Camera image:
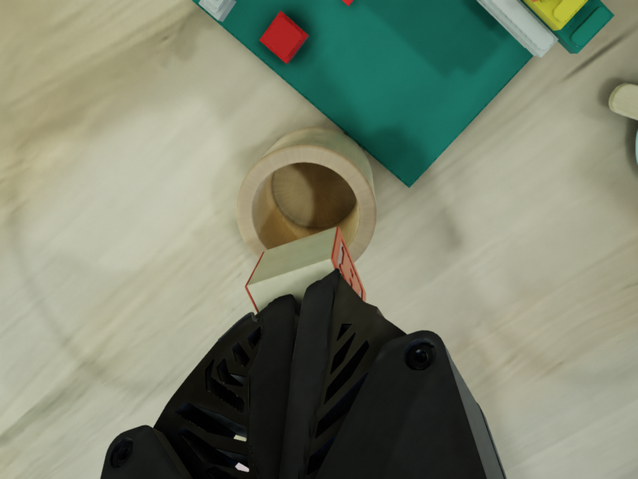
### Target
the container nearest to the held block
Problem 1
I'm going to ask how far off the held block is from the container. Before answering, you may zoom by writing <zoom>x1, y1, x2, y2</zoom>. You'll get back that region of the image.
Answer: <zoom>220, 70, 500, 350</zoom>
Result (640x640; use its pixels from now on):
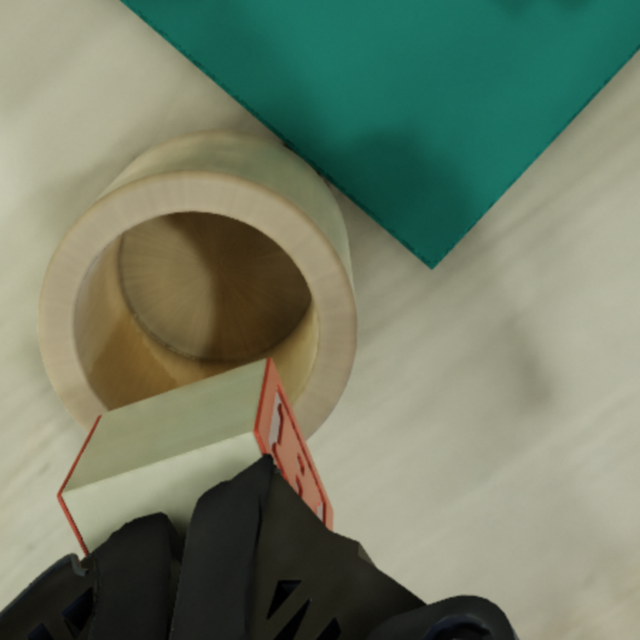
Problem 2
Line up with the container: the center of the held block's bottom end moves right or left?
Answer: left
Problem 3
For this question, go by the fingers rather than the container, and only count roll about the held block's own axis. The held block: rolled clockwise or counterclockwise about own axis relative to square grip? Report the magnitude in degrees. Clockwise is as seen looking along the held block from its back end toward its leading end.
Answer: clockwise, 4°
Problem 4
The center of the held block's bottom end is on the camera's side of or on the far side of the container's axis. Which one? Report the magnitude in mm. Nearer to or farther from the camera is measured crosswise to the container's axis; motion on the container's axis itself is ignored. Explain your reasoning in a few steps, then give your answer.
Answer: Leading end at (217, 463), container at (195, 334)
Gap along the axis ≈ 24.7 mm
Pushed straight in, it lands at (228, 408)
Its miss has a component of 63.0 px away from the camera
Scale that way ≈ 5.16 px/mm
Offset = 63.0 / 5.16 = 12.2 mm
Final answer: far side, 12.2 mm
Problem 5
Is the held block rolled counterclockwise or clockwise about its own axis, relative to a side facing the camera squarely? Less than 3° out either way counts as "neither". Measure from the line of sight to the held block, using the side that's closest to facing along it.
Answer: counterclockwise
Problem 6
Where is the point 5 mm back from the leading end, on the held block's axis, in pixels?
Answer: (213, 476)
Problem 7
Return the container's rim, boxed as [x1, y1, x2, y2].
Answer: [73, 212, 318, 447]
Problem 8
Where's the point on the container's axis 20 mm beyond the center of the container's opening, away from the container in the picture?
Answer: (182, 371)
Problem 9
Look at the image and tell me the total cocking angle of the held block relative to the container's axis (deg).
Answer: 2°
